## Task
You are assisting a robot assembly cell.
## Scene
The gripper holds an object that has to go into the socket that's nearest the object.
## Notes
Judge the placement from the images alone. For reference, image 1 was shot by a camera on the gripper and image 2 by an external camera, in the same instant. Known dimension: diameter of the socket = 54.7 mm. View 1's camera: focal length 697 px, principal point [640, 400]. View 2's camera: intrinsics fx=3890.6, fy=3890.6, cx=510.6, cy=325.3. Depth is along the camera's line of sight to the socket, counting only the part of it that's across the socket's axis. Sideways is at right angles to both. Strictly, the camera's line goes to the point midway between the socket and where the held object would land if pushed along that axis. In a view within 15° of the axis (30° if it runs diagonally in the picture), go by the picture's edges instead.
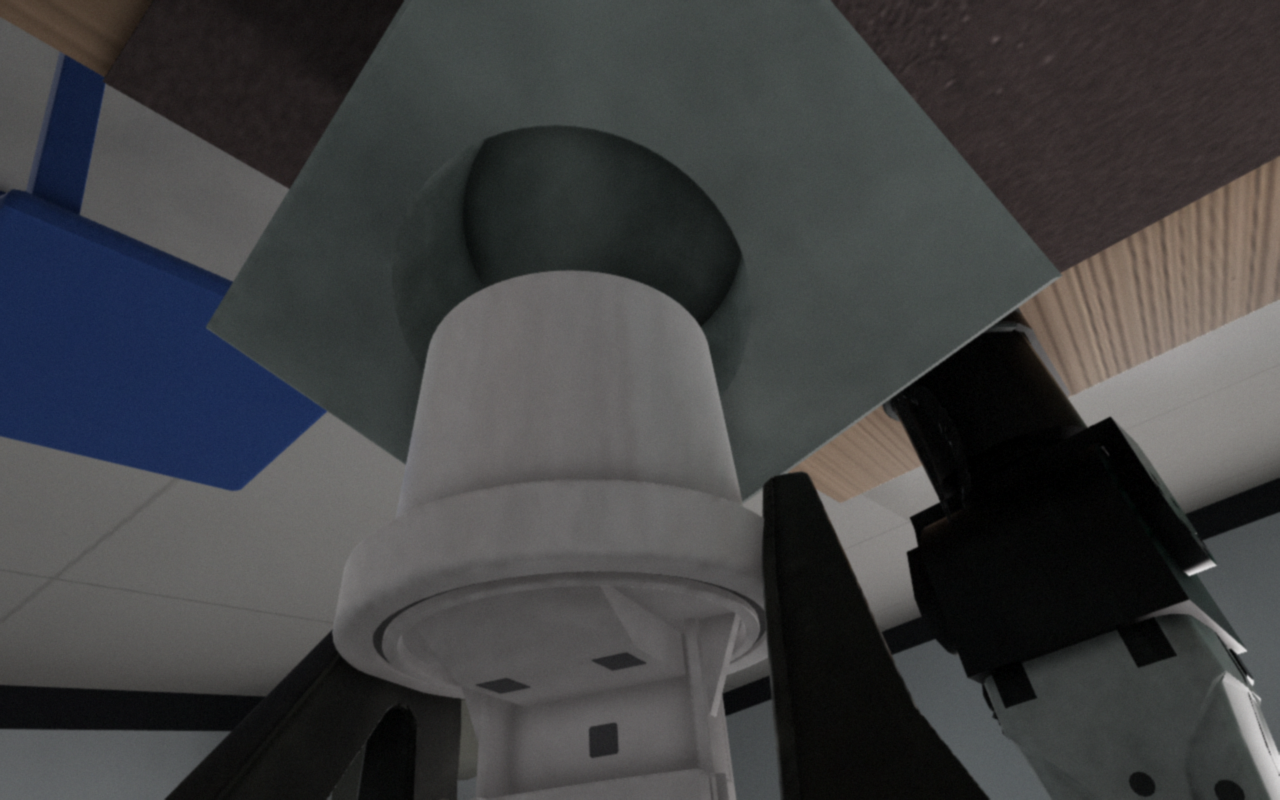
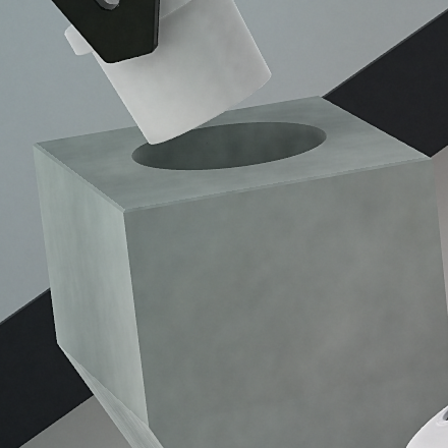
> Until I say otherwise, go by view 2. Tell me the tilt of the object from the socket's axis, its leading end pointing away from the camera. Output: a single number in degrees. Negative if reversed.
-4
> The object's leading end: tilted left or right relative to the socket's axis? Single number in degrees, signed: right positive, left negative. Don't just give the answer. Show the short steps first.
Leading end at [210, 109]
20 mm back along its center line: [175, 47]
If it were straight, that would be at [202, 39]
The difference has a component of 28.3 px left
At about 3.61 px/mm, that's 28.3 / 3.61 = 7.8 mm
Its tail end leans asin(7.8 / 20) = 23° that way, so its leading end points right
Answer: 23
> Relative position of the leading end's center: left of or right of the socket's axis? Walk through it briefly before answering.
Leading end at [210, 109], socket at [229, 145]
Gap along the axis ≈ 10.9 mm
Pushed straight in, it lands at [214, 147]
Its miss has a component of 14.6 px left
Scale that way ≈ 3.58 px/mm
Offset = 14.6 / 3.58 = 4.1 mm
Answer: left
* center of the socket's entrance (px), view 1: [569, 315]
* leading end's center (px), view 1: [571, 371]
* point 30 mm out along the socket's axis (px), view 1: [523, 426]
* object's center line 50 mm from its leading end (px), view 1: [577, 764]
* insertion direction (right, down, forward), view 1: [0.09, -0.53, 0.84]
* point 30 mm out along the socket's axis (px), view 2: [217, 40]
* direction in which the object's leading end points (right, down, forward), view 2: [0.48, 0.85, 0.22]
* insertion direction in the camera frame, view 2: [0.09, 0.96, 0.27]
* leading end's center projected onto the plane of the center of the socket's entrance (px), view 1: [583, 336]
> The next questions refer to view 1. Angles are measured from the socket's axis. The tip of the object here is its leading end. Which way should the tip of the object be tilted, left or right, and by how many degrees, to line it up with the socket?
Right, 16 degrees
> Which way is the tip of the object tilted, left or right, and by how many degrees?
Left, 16 degrees
